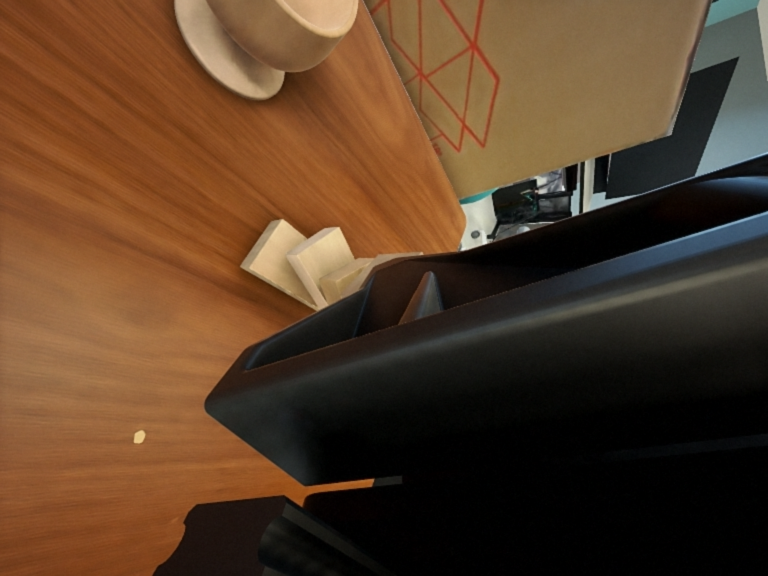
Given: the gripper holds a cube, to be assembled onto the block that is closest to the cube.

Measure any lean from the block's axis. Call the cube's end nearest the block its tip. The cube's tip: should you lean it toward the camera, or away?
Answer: toward
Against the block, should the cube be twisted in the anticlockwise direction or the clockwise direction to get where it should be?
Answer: clockwise
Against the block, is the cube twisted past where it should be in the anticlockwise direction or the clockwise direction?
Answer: anticlockwise
